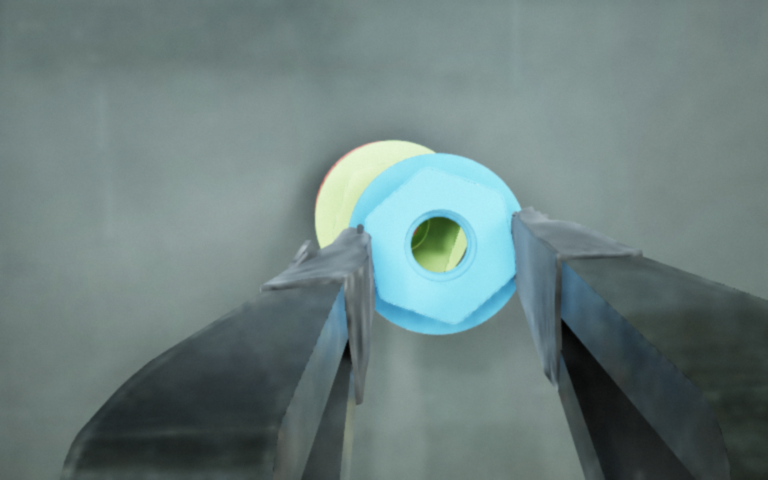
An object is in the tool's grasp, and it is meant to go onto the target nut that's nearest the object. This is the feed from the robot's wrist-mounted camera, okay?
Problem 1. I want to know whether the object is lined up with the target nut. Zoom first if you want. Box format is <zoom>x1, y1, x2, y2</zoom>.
<zoom>260, 0, 650, 390</zoom>
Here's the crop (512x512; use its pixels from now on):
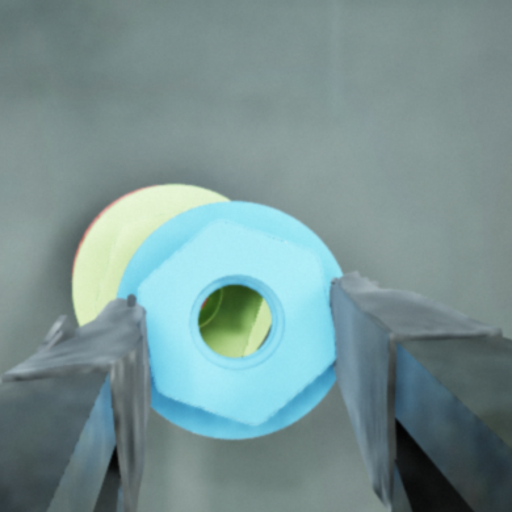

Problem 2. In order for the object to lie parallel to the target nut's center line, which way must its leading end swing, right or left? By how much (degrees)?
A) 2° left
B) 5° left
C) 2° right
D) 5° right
B

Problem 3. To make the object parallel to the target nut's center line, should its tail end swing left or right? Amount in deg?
5° right

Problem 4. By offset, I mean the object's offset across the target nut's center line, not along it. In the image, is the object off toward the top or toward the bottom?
Bottom

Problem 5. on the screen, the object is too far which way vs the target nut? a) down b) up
a

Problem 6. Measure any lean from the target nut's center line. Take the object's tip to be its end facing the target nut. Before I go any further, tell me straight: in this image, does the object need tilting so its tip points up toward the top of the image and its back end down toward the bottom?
Yes

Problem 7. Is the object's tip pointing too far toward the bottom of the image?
Yes
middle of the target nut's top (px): (182, 291)
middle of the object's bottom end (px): (232, 320)
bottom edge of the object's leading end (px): (232, 438)
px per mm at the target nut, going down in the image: 6.5
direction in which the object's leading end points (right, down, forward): [0.01, -0.02, 1.00]
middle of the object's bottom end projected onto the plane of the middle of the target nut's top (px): (222, 314)
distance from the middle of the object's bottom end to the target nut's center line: 7.3 mm
